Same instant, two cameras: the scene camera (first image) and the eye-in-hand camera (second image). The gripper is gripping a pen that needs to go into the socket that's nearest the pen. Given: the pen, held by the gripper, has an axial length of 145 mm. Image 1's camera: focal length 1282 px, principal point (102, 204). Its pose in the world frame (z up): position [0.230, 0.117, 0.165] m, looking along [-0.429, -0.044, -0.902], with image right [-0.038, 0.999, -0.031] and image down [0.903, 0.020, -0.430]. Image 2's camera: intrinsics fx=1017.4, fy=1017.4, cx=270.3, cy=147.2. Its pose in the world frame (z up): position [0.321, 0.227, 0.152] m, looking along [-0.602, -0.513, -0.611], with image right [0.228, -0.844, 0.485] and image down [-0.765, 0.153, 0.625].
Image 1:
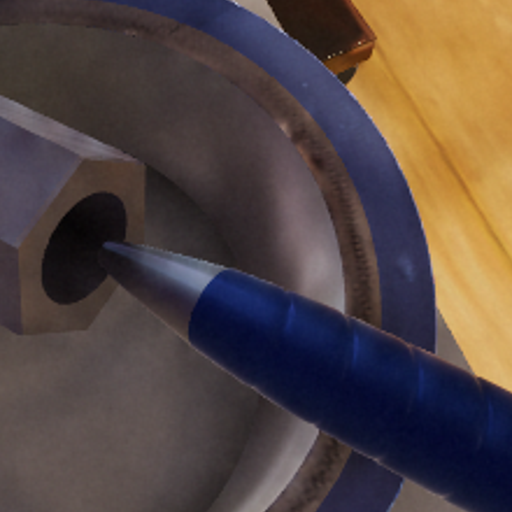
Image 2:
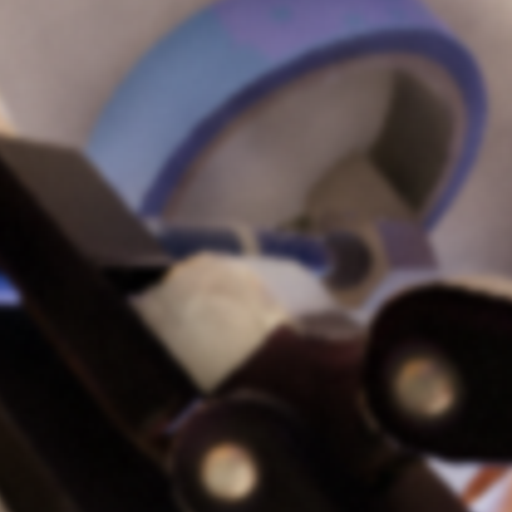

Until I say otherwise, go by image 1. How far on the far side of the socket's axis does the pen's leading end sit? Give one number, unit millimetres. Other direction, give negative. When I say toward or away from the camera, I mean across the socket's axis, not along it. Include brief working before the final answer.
Image 1: leading end at (106, 252), socket at (85, 248)
Image 2: leading end at (331, 259), socket at (341, 259)
Let g be the gap along the axis, d the offset away from image 1's camera, and s the offset downward in image 1
s ≈ -0.7 mm
In image 1 it looks 2.1 mm out along the axis: 0.84 g + 0.54 d = 2.1
In image 2 it looks 2.1 mm out along the axis: 0.32 g + 0.86 d - 0.4 s = 2.1
Solving: g = 1.5 mm, d = 1.6 mm
Answer: +1.6
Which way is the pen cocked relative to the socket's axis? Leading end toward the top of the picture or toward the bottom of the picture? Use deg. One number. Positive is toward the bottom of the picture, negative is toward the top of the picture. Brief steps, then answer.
Leading end at (106, 252)
30 mm back along its center line: (356, 383)
If it were straight, that would be at (356, 384)
The difference has a component of 0.7 px toward the top of the picture
At about 11.07 px/mm, that's 0.7 / 11.07 = 0.1 mm
Its back end leans asin(0.1 / 30) = 0° that way
Answer: 0
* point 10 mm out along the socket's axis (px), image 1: (160, 288)
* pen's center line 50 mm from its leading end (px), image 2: (228, 258)
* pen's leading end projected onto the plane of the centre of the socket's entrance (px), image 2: (333, 259)
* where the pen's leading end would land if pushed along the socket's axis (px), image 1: (95, 246)
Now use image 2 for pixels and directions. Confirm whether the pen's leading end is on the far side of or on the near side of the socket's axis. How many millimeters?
far side, 1.7 mm
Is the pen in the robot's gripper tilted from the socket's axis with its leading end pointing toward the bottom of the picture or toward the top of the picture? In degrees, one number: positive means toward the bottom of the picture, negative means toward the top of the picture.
0
